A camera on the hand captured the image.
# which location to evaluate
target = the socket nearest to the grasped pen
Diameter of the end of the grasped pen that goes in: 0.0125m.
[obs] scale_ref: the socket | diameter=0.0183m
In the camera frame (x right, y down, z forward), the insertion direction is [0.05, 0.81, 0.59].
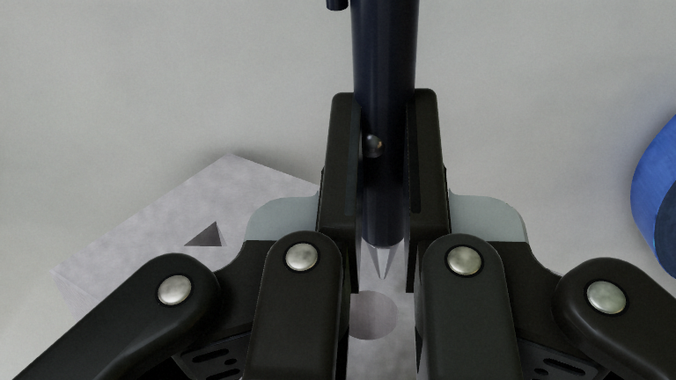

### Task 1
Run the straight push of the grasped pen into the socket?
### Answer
Not yet. Tilt the grasped pen's tail end 7° farther from the camera, pivoting on its leading end. Move the grasped pen 4.4 mm left and 6.6 mm closer to the camera. Then guide it straight in.

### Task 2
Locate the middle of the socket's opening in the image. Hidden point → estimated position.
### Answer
(367, 314)

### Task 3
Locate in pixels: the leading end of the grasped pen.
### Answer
(382, 277)

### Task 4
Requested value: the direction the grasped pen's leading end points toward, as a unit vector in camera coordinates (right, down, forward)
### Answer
[0.06, 0.73, 0.69]

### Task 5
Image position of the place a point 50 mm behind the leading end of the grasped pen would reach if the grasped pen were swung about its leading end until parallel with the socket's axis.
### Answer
(383, 125)

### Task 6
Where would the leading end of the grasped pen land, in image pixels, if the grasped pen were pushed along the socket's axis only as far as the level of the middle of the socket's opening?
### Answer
(382, 296)
